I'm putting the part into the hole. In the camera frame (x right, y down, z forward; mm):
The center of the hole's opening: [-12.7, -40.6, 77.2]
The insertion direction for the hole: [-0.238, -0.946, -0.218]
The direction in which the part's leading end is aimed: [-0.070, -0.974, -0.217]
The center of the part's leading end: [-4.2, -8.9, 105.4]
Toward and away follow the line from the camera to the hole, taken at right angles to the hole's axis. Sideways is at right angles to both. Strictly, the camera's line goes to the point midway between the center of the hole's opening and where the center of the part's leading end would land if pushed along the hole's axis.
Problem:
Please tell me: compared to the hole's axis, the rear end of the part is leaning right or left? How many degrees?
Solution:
9.8° left

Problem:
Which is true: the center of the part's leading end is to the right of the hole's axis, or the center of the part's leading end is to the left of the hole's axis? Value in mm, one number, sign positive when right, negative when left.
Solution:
1.0

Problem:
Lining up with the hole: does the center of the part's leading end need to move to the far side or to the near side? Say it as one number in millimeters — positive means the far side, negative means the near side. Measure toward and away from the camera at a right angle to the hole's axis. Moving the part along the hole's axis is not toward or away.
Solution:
-20.3
